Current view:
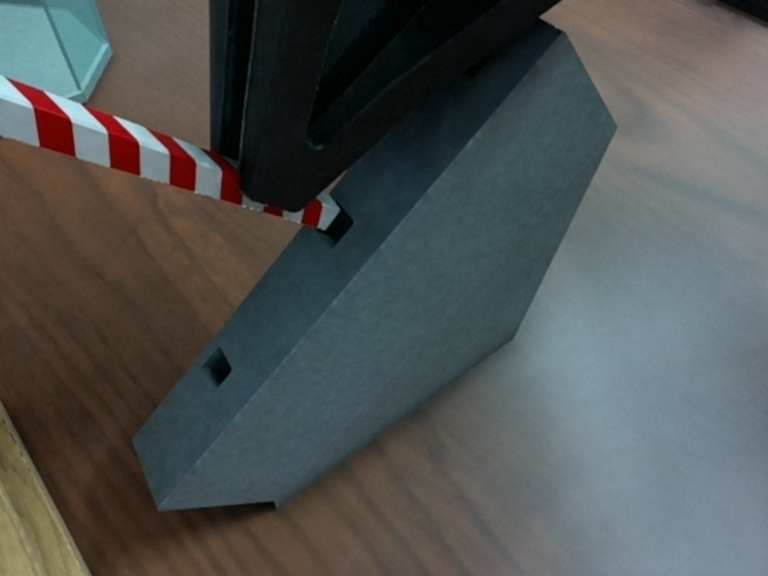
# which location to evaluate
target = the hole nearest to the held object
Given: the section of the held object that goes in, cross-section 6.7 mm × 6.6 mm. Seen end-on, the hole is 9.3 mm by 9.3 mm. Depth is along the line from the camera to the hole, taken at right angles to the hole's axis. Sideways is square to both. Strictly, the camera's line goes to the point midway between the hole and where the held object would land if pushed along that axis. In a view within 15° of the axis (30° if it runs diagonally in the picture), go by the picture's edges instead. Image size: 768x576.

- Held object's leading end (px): [327, 212]
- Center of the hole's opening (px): [333, 225]
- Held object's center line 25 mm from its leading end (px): [242, 184]
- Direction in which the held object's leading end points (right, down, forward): [0.61, 0.13, 0.78]
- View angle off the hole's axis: 44 degrees
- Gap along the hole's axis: 6 mm
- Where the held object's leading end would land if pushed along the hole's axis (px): [342, 220]
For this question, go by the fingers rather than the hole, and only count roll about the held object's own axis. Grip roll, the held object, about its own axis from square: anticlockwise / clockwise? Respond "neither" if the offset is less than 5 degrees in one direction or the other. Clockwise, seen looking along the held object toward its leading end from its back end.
Clockwise
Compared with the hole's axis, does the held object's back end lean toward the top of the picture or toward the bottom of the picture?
Down
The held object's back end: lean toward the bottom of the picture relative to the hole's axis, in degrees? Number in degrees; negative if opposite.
7
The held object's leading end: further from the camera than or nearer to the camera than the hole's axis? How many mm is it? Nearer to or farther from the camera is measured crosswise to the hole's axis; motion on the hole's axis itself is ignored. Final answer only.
2 mm nearer
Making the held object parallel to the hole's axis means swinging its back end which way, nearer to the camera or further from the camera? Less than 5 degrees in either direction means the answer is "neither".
neither
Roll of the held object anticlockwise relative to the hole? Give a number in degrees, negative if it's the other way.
-4
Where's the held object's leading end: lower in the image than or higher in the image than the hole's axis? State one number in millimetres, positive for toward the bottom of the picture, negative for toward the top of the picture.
-2
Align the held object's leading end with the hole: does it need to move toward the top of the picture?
No
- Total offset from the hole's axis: 3 mm
